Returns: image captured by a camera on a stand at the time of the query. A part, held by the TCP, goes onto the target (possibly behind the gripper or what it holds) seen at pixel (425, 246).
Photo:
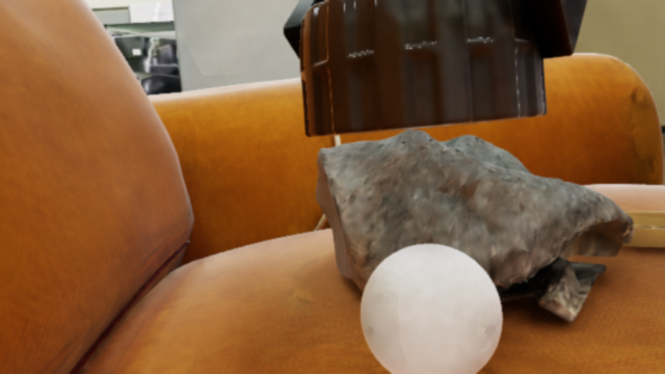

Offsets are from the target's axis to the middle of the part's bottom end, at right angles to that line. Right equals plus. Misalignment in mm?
1 mm

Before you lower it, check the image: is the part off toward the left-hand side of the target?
No

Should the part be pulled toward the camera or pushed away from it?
pulled

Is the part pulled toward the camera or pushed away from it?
pushed

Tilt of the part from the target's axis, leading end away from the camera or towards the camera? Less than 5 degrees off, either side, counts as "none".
none
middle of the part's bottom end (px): (421, 128)
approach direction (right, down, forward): [0.09, 0.99, 0.11]
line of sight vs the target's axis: 77 degrees
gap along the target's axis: 31 mm
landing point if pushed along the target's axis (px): (429, 244)
